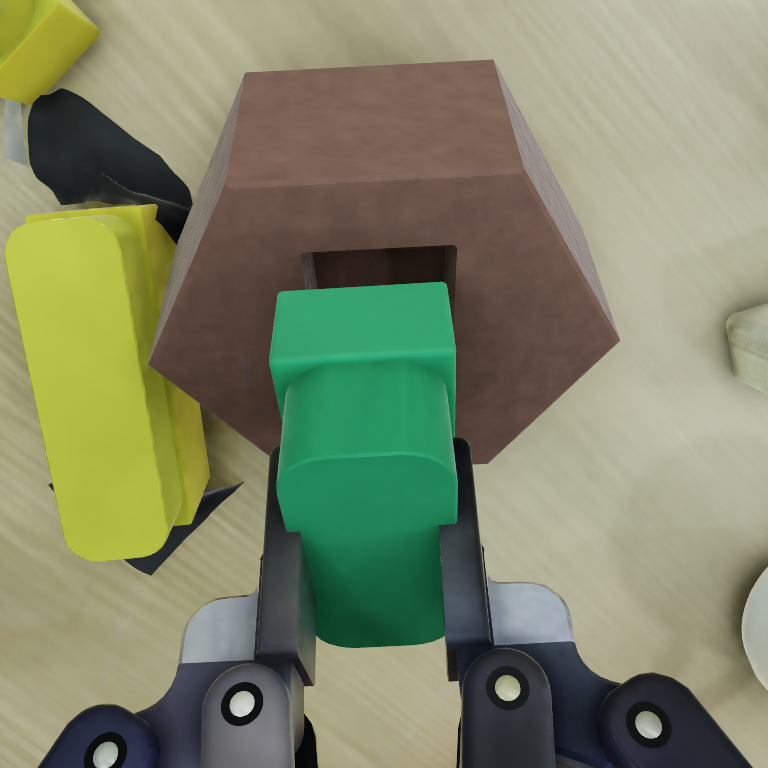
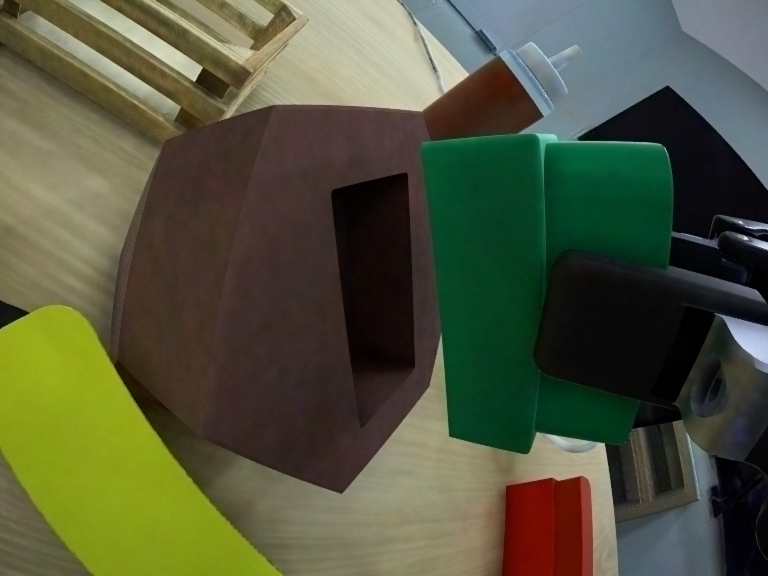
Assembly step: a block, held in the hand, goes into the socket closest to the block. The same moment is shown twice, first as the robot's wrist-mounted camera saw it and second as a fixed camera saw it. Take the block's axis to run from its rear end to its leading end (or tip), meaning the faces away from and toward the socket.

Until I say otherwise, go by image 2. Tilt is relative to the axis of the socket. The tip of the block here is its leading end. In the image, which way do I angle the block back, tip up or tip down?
Tip up
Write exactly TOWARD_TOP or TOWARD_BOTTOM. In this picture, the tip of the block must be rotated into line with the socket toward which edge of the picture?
TOWARD_TOP
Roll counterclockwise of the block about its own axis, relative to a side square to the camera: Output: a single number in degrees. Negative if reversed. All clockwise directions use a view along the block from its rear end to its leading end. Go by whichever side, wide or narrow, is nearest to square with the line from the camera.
24
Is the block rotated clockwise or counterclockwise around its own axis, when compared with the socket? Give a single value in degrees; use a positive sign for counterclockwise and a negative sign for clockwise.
1
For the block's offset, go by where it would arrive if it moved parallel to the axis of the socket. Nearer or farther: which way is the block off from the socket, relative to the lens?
Nearer
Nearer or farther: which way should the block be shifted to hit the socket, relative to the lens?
Farther
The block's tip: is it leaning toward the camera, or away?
away
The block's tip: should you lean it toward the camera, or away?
toward
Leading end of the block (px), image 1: (373, 406)
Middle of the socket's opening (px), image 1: (383, 354)
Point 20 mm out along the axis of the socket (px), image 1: (387, 419)
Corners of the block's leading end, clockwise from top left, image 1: (276, 291), (447, 281), (446, 493), (317, 500)
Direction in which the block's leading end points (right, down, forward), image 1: [-0.02, -0.70, 0.72]
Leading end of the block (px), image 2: (468, 286)
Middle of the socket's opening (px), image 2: (383, 303)
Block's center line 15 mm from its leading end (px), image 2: (535, 292)
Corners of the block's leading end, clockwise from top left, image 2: (419, 142), (477, 138), (491, 365), (449, 438)
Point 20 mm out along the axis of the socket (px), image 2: (454, 317)
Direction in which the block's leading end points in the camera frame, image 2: [-0.84, -0.08, 0.54]
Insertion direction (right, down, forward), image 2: [-0.85, -0.16, 0.50]
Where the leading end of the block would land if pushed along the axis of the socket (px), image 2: (375, 271)
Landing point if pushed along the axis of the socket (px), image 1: (370, 326)
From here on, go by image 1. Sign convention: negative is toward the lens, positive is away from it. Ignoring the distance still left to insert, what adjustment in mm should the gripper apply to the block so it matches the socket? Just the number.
9.8
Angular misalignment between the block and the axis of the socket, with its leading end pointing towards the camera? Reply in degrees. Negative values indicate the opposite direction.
-5
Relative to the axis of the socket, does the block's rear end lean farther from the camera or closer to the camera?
Closer
